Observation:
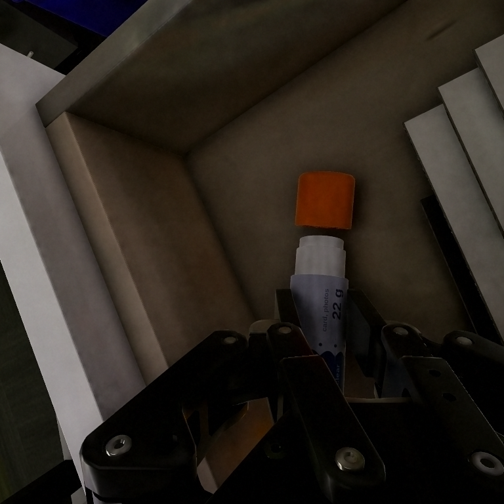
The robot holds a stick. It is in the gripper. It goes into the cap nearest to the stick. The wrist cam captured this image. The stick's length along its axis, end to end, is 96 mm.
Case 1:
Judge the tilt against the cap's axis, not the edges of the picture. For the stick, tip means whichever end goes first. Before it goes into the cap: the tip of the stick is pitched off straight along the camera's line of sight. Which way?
Away from the lens

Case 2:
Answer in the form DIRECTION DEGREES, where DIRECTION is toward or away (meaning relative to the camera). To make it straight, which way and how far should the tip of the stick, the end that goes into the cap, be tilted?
toward 14
